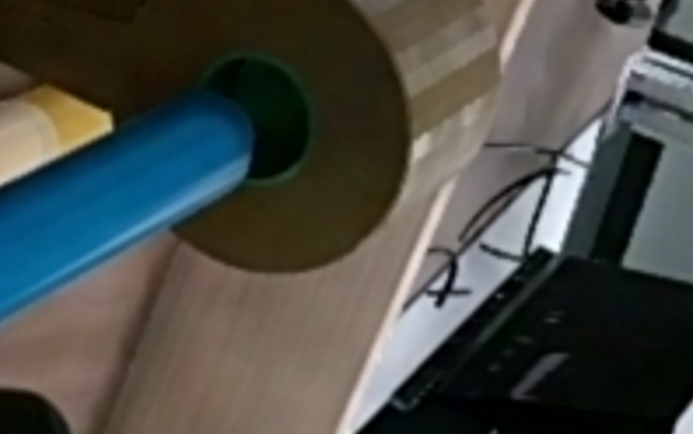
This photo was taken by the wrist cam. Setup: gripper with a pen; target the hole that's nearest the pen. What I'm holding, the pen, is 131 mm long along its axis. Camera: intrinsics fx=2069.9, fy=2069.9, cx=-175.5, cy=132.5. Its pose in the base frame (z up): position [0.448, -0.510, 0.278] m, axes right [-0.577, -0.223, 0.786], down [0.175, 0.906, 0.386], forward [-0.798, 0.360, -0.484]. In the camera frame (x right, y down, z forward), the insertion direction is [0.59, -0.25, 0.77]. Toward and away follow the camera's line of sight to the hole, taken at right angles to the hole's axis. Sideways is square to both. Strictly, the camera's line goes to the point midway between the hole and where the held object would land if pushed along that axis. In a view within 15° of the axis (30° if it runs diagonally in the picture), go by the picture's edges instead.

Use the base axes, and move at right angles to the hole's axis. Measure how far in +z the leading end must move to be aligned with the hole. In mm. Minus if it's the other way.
3.3
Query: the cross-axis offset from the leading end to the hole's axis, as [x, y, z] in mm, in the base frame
[0.3, -3.3, 3.3]
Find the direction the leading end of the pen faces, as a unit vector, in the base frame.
[-1.00, -0.09, 0.02]
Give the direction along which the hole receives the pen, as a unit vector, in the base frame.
[-1.00, -0.08, 0.00]
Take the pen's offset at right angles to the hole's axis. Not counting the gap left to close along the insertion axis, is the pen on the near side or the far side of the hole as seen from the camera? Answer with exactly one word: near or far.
far
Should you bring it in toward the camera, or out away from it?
In toward the camera
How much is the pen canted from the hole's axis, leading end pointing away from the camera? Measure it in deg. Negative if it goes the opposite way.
-1
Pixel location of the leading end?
x=216, y=135
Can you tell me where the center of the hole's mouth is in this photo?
x=252, y=118
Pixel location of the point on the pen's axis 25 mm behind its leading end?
x=127, y=182
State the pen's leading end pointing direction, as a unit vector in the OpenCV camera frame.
[0.61, -0.25, 0.75]
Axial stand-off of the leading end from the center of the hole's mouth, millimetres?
2.8 mm
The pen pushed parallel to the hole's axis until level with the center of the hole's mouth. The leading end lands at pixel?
x=225, y=130
